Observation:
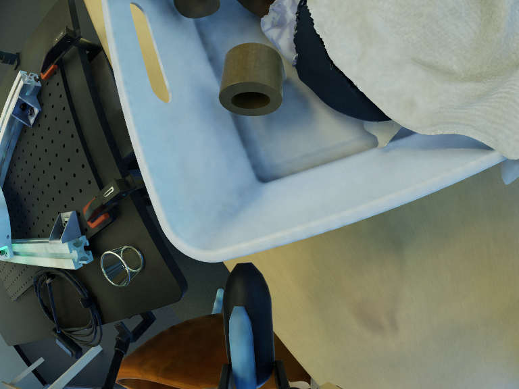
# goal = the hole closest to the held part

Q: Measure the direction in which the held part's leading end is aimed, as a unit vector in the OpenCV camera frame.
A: [-0.06, -0.98, 0.21]

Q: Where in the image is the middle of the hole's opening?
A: (250, 100)

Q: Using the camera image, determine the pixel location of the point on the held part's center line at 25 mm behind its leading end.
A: (246, 298)

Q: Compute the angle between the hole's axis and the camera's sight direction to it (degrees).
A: 56

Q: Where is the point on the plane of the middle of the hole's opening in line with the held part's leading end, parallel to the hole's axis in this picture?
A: (252, 98)

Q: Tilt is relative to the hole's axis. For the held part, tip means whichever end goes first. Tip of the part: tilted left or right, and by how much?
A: Left by 6°

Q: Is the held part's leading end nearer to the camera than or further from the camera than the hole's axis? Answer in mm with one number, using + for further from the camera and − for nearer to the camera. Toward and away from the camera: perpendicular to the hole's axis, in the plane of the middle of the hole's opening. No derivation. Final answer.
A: -3.0

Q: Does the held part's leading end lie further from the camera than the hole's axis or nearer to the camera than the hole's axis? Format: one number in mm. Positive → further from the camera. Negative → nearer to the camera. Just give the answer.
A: -3.0

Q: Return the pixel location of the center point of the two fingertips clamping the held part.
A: (253, 373)

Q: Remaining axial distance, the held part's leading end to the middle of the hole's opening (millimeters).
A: 125.0 mm

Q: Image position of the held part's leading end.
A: (244, 262)
